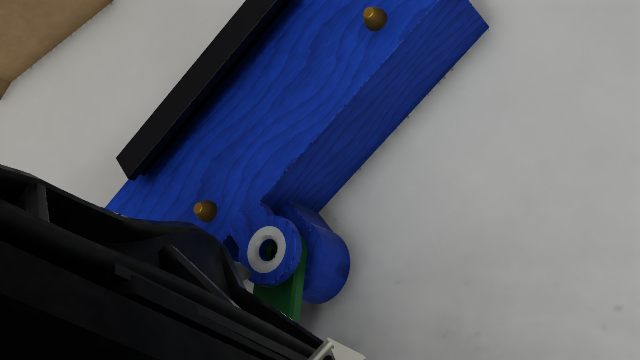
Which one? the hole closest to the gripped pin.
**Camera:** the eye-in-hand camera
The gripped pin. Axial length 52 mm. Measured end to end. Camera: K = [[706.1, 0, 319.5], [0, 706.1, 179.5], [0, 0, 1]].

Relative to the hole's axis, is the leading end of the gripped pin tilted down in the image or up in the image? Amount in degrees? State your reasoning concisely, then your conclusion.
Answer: Leading end at [249, 274]
10 mm back along its center line: [230, 272]
If it were straight, that would be at [229, 269]
The difference has a component of 2.5 px down in the image
At about 3.17 px/mm, that's 2.5 / 3.17 = 0.8 mm
Its tail end leans asin(0.8 / 10) = 5° that way, so its leading end points up in the image
Answer: Up, 5°
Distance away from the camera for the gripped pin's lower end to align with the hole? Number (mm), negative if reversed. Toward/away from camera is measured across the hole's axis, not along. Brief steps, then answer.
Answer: Leading end at [249, 274], hole at [266, 249]
Gap along the axis ≈ 2.8 mm
Pushed straight in, it lands at [254, 275]
Its miss has a component of 3.5 px away from the camera
Scale that way ≈ 2.31 px/mm
Offset = 3.5 / 2.31 = 1.5 mm
Answer: -1.5
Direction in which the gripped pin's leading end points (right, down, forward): [0.51, 0.19, 0.84]
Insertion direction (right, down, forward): [0.54, 0.28, 0.79]
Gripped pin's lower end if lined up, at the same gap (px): [261, 247]
